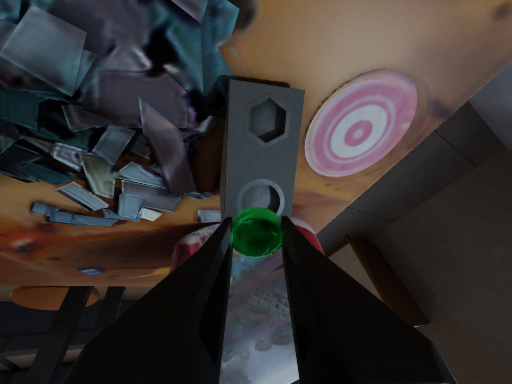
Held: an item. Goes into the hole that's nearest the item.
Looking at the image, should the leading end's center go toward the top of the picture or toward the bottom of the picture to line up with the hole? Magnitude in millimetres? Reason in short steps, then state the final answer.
Leading end at (256, 226), hole at (260, 203)
Gap along the axis ≈ 32.8 mm
Pushed straight in, it lands at (248, 210)
Its miss has a component of 6.3 px toward the bottom of the picture
Scale that way ≈ 1.24 px/mm
Offset = 6.3 / 1.24 = 5.1 mm
Final answer: Up, 5.1 mm

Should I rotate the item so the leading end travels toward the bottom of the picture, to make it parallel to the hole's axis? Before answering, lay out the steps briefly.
Leading end at (256, 226)
10 mm back along its center line: (256, 237)
If it were straight, that would be at (260, 233)
The difference has a component of 4.9 px toward the bottom of the picture
At about 1.67 px/mm, that's 4.9 / 1.67 = 2.9 mm
Its back end leans asin(2.9 / 10) = 17° that way, so its leading end points toward the top of the picture
Final answer: Yes

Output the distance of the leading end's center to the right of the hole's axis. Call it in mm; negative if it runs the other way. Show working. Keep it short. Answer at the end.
Leading end at (256, 226), hole at (260, 203)
Gap along the axis ≈ 32.8 mm
Pushed straight in, it lands at (248, 210)
Its miss has a component of 12.2 px left
Scale that way ≈ 1.28 px/mm
Offset = 12.2 / 1.28 = 9.5 mm
Final answer: -9.5

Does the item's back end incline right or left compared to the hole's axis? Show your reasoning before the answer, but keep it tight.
Leading end at (256, 226)
10 mm back along its center line: (256, 237)
If it were straight, that would be at (260, 233)
The difference has a component of 3.0 px left
At about 1.78 px/mm, that's 3.0 / 1.78 = 1.7 mm
Its back end leans asin(1.7 / 10) = 10° that way, so its leading end points right
Final answer: Left
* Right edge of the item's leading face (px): (281, 227)
